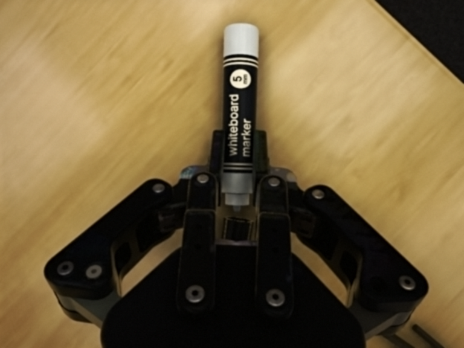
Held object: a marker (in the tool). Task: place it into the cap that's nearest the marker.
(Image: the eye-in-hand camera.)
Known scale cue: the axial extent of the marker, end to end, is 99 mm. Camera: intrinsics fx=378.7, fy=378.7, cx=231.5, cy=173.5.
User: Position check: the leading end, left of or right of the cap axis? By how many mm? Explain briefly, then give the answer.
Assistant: Leading end at (236, 211), cap at (238, 219)
Gap along the axis ≈ 3.5 mm
Pushed straight in, it lands at (235, 218)
Its miss has a component of 2.9 px left
Scale that way ≈ 1.84 px/mm
Offset = 2.9 / 1.84 = 1.6 mm
So: 1.6 mm left
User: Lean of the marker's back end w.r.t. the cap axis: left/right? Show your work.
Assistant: Leading end at (236, 211)
50 mm back along its center line: (239, 120)
If it were straight, that would be at (249, 120)
The difference has a component of 10.6 px left
At about 1.84 px/mm, that's 10.6 / 1.84 = 5.8 mm
Its back end leans asin(5.8 / 50) = 7° that way, so its leading end points right
So: Left
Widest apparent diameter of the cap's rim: 25 px
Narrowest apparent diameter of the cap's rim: 3 px
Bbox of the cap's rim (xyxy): [226, 216, 251, 221]
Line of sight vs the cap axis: 83°
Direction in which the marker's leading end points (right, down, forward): [-0.03, 1.00, 0.01]
